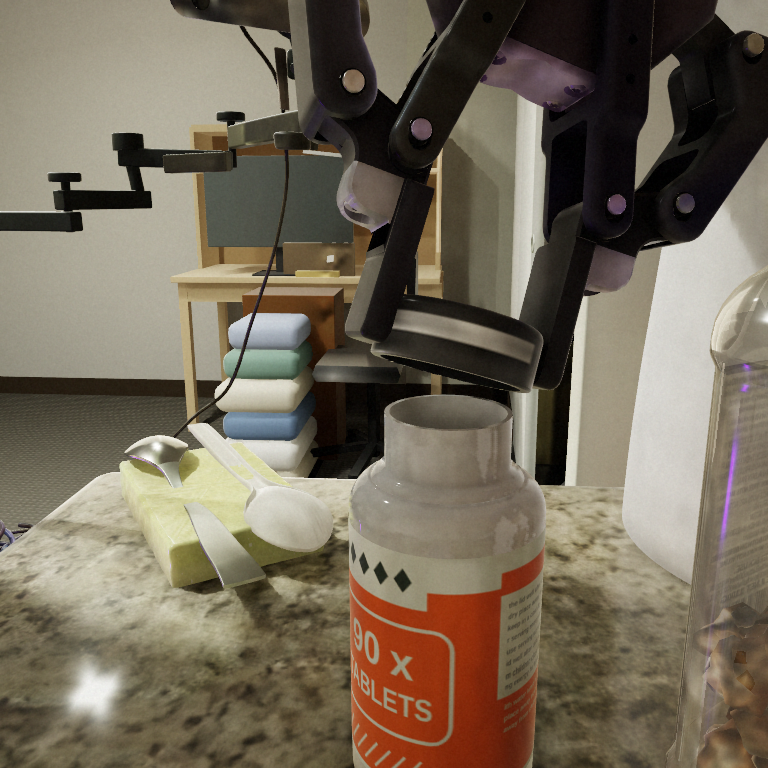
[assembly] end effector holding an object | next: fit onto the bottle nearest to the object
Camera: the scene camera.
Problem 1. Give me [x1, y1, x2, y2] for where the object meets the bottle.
[310, 230, 580, 500]
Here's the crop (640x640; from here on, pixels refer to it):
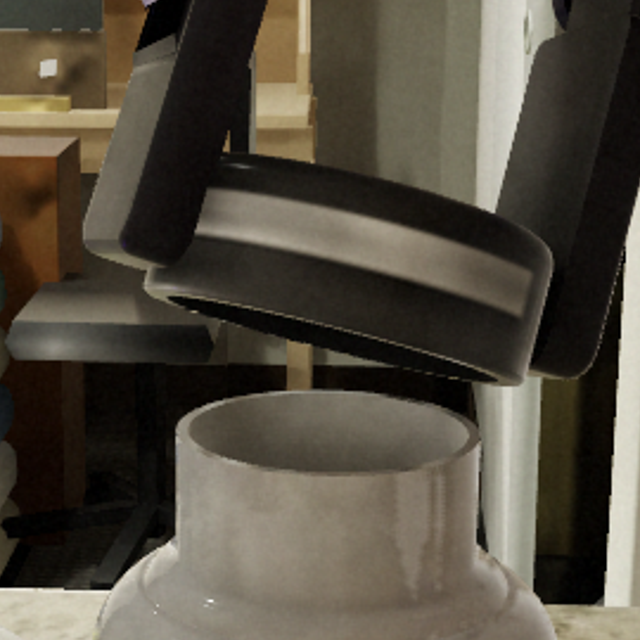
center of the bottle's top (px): [327, 429]
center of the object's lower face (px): [330, 339]
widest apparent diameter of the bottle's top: 303 px
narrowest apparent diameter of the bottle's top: 85 px
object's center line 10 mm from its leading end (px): [354, 245]
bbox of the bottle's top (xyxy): [175, 390, 477, 476]
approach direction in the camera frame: [0.00, 0.97, 0.25]
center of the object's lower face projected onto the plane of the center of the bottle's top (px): [328, 431]
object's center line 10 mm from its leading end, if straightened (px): [332, 243]
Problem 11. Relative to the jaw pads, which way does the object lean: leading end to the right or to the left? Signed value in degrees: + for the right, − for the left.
1.0
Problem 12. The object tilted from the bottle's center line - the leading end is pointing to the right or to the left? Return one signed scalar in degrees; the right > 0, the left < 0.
-13.2
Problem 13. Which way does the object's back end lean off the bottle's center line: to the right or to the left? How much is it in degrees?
right, 13.2°
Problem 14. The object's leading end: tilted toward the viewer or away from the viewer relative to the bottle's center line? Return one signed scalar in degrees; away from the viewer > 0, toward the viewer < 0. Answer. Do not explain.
-17.3
